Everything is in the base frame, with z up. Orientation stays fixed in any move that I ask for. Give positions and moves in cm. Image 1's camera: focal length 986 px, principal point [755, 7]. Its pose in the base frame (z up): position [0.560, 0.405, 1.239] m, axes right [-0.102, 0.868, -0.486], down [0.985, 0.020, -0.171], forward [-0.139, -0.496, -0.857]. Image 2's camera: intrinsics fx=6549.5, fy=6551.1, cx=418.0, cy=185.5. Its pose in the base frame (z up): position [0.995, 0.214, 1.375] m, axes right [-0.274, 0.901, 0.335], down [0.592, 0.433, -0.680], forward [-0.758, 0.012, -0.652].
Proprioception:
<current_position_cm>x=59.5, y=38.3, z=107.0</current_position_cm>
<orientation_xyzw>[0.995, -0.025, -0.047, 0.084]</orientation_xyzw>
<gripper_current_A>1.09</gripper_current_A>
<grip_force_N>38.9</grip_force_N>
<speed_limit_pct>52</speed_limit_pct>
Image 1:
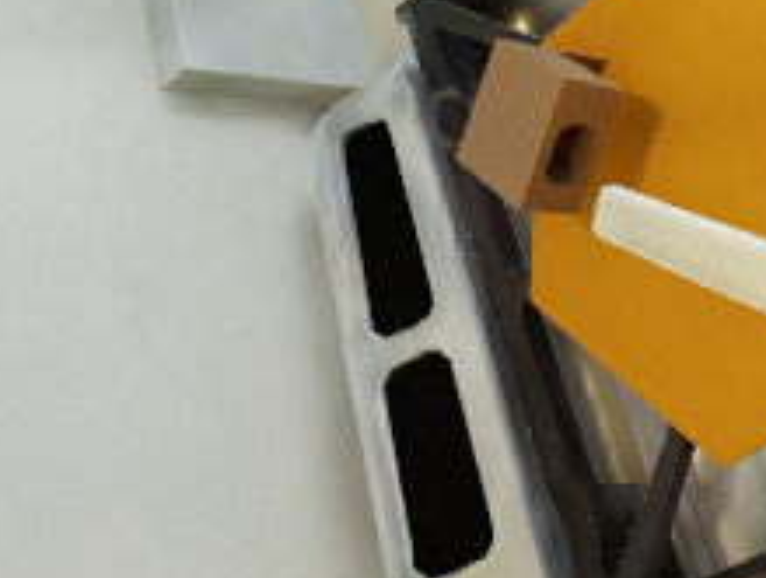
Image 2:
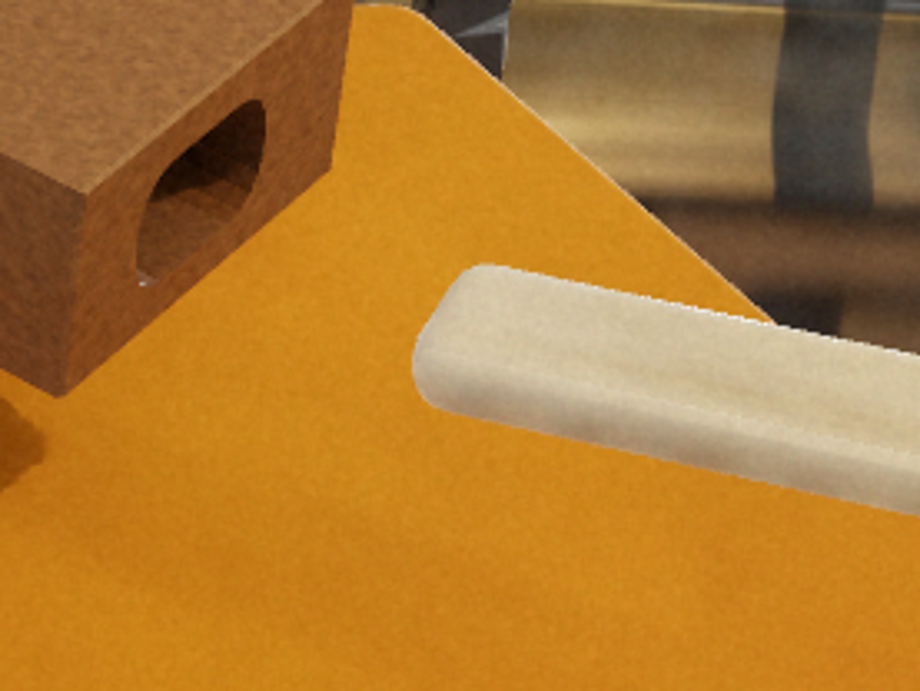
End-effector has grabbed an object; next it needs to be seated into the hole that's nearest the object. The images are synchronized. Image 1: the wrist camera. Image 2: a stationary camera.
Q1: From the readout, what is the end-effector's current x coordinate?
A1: 59.5
